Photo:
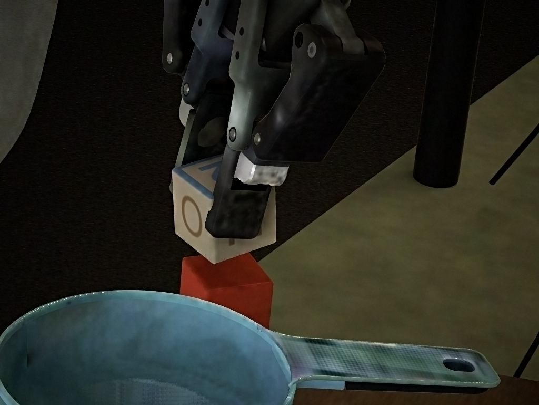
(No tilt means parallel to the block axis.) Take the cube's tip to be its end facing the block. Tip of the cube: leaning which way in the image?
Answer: Right
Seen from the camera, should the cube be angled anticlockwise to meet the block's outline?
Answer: No
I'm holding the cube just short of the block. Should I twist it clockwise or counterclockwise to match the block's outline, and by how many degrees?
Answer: Clockwise, 11 degrees.
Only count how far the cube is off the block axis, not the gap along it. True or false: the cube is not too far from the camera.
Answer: True
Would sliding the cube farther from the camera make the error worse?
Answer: No
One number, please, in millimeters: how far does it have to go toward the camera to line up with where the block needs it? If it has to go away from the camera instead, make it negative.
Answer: -1.9 mm
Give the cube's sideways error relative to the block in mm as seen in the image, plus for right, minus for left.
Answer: -2.2 mm
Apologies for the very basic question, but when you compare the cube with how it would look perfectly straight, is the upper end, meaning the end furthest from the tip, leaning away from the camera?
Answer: No
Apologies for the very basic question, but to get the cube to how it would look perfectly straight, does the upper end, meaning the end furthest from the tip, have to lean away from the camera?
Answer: Yes
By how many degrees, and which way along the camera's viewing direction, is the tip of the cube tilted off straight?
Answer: 3° away from the camera
